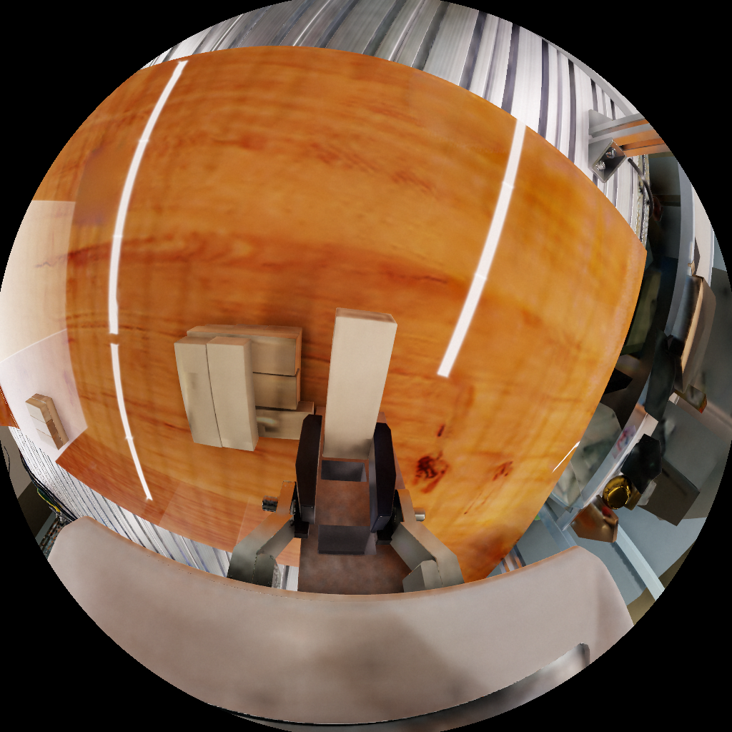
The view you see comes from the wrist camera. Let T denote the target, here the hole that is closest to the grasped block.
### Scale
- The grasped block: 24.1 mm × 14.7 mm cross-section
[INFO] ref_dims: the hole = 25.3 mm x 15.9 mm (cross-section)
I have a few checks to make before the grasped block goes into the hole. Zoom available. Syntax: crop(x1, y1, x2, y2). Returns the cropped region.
crop(220, 260, 450, 490)
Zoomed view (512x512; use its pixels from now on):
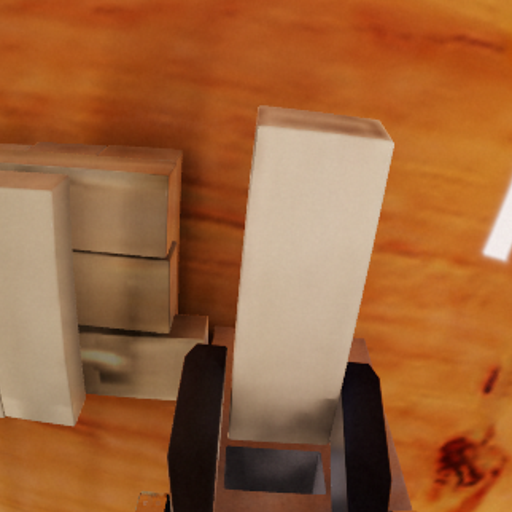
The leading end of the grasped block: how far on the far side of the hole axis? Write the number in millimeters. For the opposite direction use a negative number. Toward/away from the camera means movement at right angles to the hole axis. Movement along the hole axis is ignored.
3.4
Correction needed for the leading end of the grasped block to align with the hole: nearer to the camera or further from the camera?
nearer
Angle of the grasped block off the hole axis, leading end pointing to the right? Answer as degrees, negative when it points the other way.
0
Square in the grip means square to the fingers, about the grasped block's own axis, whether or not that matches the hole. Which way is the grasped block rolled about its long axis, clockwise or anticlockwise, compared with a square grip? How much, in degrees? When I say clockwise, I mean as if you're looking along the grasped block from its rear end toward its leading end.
1° anticlockwise
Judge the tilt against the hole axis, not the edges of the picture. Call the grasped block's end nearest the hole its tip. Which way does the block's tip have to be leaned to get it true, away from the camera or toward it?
Toward
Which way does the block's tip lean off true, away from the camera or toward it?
Away
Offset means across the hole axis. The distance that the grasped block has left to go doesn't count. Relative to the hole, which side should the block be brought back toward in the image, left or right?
Right
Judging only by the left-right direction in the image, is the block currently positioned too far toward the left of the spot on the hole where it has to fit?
Yes
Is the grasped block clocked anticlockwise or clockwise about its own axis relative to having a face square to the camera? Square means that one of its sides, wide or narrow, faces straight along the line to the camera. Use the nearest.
anticlockwise
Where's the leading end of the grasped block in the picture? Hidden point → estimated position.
(277, 422)
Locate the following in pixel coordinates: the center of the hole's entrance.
(274, 470)
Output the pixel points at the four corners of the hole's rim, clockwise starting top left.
(226, 445), (320, 451), (326, 494), (223, 489)
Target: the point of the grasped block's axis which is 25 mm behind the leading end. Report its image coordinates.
(289, 343)
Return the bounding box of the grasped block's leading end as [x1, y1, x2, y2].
[227, 398, 328, 446]
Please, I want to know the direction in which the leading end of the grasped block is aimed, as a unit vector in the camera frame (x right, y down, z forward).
[-0.15, 0.88, 0.44]
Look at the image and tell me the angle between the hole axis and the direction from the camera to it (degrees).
45
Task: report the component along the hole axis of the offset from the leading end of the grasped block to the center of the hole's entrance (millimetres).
13.6
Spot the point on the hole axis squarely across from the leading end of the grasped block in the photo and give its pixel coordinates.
(279, 431)
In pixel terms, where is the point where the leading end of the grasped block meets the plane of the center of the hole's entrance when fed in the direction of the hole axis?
(272, 460)
